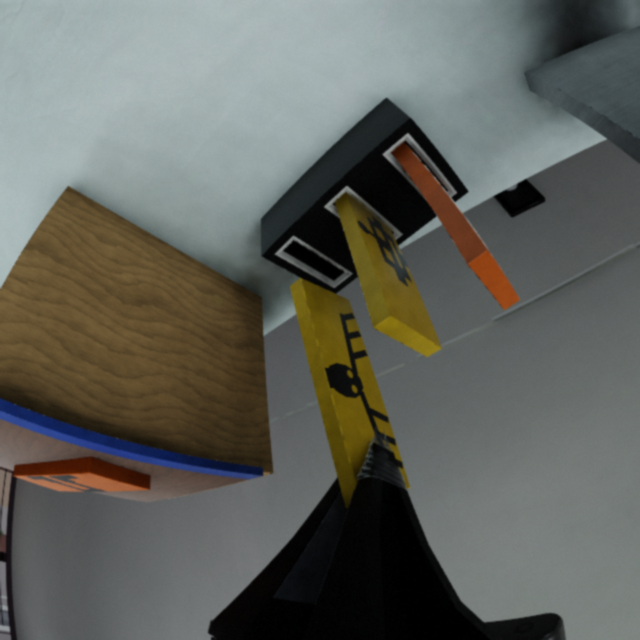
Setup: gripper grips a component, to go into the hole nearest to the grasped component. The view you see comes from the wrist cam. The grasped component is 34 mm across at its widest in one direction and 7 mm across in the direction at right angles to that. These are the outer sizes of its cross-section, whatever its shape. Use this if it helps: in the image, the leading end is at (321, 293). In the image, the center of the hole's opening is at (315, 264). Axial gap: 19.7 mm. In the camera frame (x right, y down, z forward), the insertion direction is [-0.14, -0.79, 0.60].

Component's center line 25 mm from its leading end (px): (335, 340)
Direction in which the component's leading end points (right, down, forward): [-0.24, -0.83, 0.50]
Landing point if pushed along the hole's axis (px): (315, 264)
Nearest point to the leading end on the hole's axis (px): (321, 292)
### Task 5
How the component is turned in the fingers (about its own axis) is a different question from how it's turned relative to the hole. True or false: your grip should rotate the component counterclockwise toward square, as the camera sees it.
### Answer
True
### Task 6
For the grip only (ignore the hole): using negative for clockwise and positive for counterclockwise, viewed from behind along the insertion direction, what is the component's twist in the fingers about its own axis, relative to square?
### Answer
-5.7°
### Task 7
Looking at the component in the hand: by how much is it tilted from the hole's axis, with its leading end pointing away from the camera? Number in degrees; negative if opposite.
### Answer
-6.9
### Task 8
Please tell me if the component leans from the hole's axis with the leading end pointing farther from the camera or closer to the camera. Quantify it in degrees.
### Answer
6.9° closer
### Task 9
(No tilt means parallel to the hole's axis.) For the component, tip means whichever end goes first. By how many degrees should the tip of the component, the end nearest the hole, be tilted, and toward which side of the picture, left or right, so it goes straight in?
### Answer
4.8° to the right
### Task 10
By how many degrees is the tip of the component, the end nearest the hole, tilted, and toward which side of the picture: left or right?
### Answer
4.8° to the left
